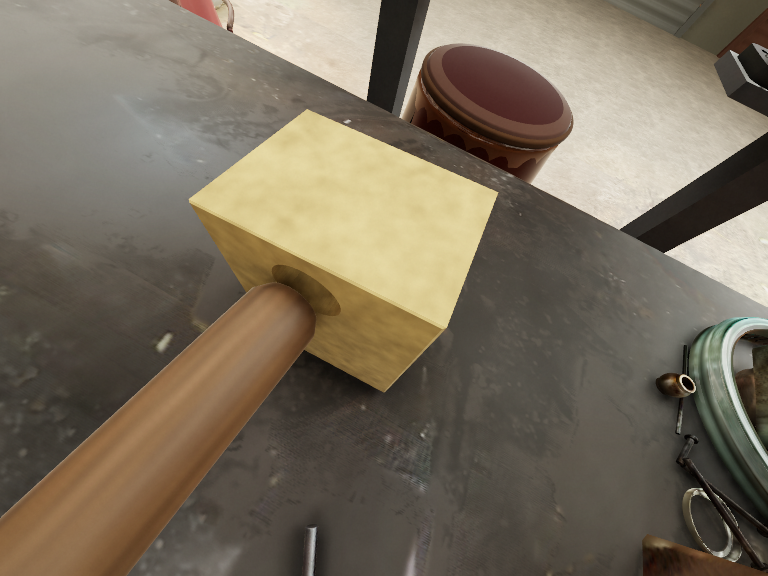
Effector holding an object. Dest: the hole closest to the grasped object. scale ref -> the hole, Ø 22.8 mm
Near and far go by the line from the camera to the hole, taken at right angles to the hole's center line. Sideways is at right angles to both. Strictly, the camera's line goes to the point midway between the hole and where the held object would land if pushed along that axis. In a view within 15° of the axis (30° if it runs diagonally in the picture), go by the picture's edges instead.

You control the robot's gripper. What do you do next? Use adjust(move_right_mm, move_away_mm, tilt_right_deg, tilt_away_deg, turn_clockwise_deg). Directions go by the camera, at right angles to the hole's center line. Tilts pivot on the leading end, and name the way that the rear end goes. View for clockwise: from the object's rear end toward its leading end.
adjust(1.1, -4.9, 5, 7, 0)
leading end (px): [293, 303]
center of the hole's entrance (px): [306, 292]
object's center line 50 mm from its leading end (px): [118, 491]
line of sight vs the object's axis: 66°
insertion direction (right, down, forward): [0.43, -0.76, 0.49]
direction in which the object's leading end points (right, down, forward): [0.44, -0.66, 0.61]
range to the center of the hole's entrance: 8.2 cm
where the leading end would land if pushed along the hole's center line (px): [299, 294]
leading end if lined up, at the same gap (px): [299, 301]
